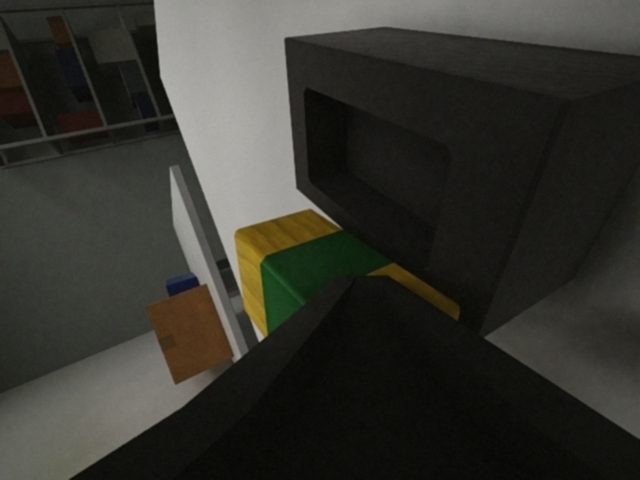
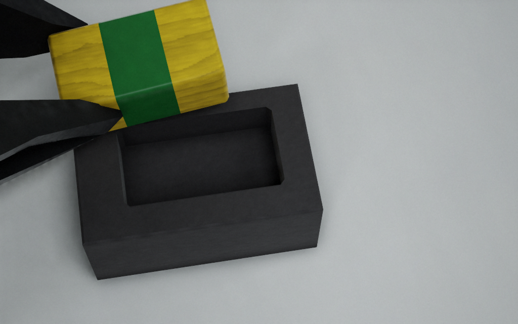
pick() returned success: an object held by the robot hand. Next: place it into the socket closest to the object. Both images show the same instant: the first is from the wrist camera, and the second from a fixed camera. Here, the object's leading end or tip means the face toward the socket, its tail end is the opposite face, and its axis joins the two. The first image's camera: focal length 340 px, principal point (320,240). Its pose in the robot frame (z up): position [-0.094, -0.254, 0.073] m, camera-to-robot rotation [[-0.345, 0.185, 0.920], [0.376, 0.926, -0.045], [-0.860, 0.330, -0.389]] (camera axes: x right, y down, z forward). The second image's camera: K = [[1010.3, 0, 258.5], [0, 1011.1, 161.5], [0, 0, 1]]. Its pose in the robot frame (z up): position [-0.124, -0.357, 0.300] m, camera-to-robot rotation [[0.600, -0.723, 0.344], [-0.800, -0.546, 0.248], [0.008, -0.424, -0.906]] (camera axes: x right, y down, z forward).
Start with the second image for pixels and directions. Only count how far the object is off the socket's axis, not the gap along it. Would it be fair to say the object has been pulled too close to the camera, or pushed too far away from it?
pushed
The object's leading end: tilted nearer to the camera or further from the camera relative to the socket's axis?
further
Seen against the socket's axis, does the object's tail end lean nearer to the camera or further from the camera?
nearer
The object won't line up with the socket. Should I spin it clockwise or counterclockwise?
Spin it 5° clockwise.
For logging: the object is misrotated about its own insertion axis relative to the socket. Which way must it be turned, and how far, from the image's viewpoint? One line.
clockwise 5 degrees
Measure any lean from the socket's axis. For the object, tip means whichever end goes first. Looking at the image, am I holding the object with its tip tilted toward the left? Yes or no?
No
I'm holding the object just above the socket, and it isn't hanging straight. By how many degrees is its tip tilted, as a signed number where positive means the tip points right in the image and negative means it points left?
3°
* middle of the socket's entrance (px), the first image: (357,170)
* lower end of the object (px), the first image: (367,289)
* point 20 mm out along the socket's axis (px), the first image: (274,195)
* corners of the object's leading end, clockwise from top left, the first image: (312,205), (467,302), (440,400), (313,282)
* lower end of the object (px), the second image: (145,84)
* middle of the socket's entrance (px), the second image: (199,155)
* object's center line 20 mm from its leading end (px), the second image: (135,55)
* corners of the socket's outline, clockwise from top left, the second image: (115,127), (270,106), (285,183), (124,207)
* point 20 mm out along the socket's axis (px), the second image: (196,124)
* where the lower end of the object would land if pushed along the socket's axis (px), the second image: (147,92)
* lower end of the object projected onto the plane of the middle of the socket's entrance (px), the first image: (386,281)
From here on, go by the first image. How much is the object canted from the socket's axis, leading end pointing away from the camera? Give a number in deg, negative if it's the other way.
6
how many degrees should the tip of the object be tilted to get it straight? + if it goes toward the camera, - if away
+6°
